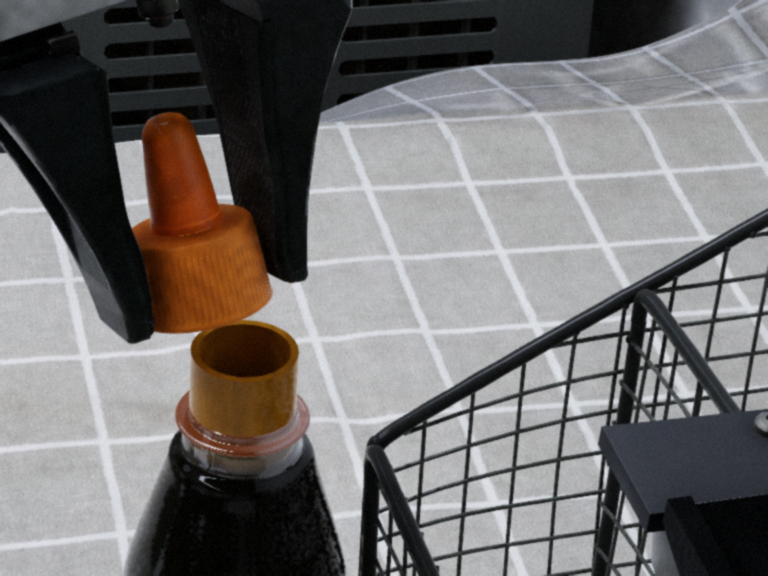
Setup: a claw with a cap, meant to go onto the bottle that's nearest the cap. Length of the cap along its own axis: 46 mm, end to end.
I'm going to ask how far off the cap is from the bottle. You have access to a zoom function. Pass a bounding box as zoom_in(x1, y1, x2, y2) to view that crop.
zoom_in(0, 0, 470, 470)
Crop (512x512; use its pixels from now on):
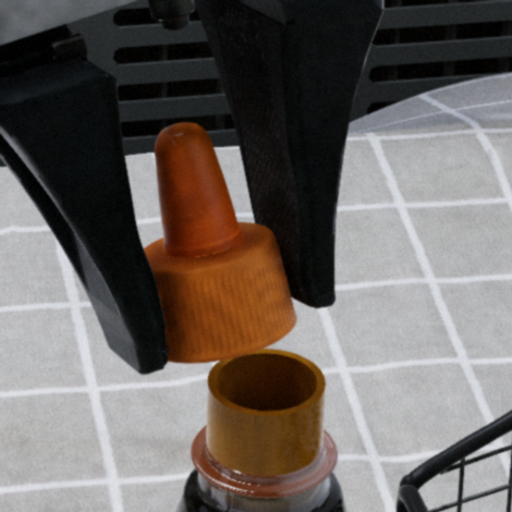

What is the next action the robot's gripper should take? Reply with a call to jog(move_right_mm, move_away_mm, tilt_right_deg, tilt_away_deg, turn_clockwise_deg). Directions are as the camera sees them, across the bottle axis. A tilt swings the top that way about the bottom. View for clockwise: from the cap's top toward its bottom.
jog(9.5, 4.2, 12, -13, 0)

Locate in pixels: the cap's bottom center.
(222, 334)

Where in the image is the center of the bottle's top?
(266, 381)

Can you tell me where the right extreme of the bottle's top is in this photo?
(326, 383)

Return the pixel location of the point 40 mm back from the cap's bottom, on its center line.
(185, 152)

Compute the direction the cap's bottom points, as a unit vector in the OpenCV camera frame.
[0.17, 0.92, 0.34]

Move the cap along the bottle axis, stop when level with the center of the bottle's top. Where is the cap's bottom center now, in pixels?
(221, 391)

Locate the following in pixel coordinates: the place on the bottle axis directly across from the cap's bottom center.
(268, 324)
